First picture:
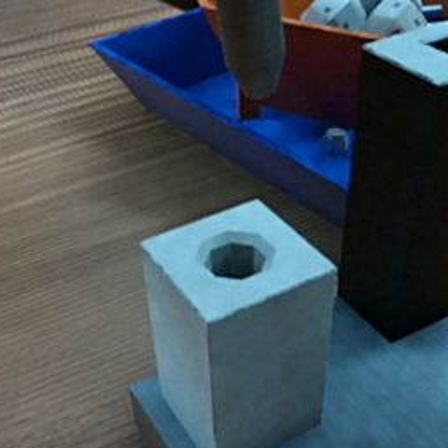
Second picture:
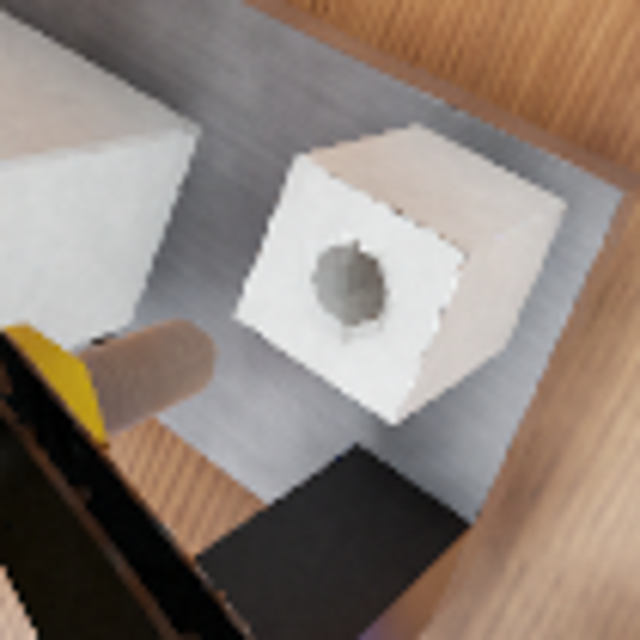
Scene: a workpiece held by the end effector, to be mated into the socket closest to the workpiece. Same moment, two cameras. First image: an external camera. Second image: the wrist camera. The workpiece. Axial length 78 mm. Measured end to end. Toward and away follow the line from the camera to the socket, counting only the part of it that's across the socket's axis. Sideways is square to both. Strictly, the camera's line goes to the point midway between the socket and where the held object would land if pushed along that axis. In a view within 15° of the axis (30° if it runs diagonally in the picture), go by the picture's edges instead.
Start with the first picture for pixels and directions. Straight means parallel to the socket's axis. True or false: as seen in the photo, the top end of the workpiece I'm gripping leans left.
True
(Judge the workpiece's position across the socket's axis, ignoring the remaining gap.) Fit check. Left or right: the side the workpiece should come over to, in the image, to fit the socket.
Left
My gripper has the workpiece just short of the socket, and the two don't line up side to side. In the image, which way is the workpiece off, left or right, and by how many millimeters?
Right, 4.1 mm
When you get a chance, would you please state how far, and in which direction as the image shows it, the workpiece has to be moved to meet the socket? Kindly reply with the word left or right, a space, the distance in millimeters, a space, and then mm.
left 4.1 mm
